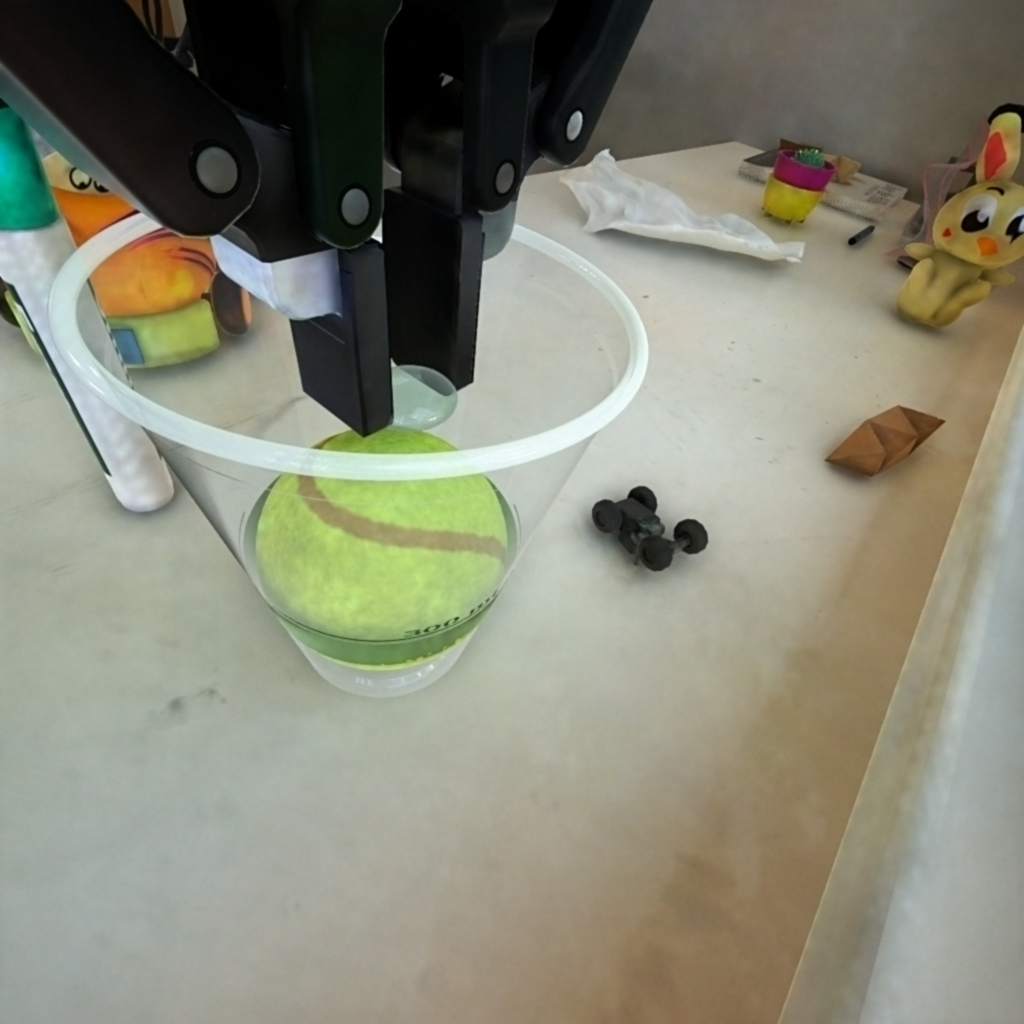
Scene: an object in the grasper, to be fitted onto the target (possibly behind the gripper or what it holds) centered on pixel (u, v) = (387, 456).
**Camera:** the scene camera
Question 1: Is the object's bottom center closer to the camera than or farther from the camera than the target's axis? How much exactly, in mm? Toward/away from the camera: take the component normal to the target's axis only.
3.6 mm farther
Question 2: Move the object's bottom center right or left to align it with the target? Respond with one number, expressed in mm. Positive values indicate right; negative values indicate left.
-5.0
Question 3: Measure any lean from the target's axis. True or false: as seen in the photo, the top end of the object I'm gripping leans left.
True
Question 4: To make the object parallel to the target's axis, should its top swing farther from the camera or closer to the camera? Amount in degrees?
2.7° closer
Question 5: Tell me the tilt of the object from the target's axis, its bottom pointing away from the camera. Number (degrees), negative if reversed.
-2.7
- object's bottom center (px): [410, 409]
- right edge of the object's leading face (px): [455, 408]
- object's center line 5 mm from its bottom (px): [409, 389]
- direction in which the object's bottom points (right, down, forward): [-0.08, 0.71, 0.70]
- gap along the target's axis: 10.7 mm
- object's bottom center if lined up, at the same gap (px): [386, 418]
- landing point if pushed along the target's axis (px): [409, 446]
